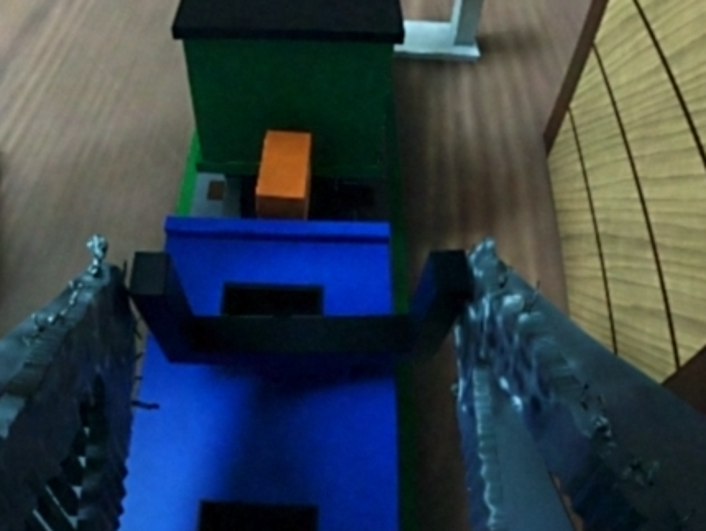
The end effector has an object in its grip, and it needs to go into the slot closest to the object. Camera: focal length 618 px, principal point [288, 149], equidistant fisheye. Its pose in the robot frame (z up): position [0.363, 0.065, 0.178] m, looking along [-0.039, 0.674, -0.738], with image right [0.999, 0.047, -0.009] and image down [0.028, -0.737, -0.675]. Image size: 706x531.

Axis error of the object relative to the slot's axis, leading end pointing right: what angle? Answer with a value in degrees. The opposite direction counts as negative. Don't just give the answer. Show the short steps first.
Leading end at [300, 361]
30 mm back along its center line: [300, 307]
If it were straight, that would be at [302, 296]
The difference has a component of 2.4 px left
At about 5.72 px/mm, that's 2.4 / 5.72 = 0.4 mm
Its top leans asin(0.4 / 30) = 1° that way, so its leading end points right
Final answer: +1

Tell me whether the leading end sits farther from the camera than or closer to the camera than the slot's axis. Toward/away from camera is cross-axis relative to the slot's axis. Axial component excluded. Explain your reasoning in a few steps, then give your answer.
Leading end at [300, 361], slot at [272, 305]
Gap along the axis ≈ 1.7 mm
Pushed straight in, it lands at [300, 364]
Its miss has a component of 60.0 px closer to the camera
Scale that way ≈ 3.96 px/mm
Offset = 60.0 / 3.96 = 15.2 mm
Final answer: Closer

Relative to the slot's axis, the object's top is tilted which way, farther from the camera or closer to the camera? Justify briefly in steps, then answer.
If it were straight, the object would be seen about 23° from end-on
It's seen about 19° from end-on
Its top leans 23 - 19 = 4° closer to the camera, so its leading end points farther from the camera
Final answer: Closer

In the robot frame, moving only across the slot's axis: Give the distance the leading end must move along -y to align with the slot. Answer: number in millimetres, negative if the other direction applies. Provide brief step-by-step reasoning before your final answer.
Move right ≈ -6.1 mm, along [1.00, 0.08, 0.00]
Move farther from the camera ≈ 15.1 mm, along [-0.08, 1.00, 0.00]
y: -6.1 × 0.08 + 15.1 × 1.0 = 14.6 mm
Final answer: -14.6

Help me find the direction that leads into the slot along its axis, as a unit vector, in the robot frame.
[0.00, 0.00, -1.00]

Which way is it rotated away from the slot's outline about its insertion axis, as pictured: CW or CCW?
CCW

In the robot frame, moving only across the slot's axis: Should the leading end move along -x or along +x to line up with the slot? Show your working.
Move right ≈ -6.1 mm, along [1.00, 0.08, 0.00]
Move farther from the camera ≈ 15.1 mm, along [-0.08, 1.00, 0.00]
x: -6.1 × 1.0 + 15.1 × -0.08 = -7.3 mm
Final answer: -x

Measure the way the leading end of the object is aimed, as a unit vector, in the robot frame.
[0.01, 0.07, -1.00]

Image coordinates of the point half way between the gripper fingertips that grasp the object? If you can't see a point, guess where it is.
[300, 299]

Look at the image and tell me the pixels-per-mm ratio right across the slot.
4.3

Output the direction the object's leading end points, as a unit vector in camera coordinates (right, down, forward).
[0.02, 0.62, 0.79]

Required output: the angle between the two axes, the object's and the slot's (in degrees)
4
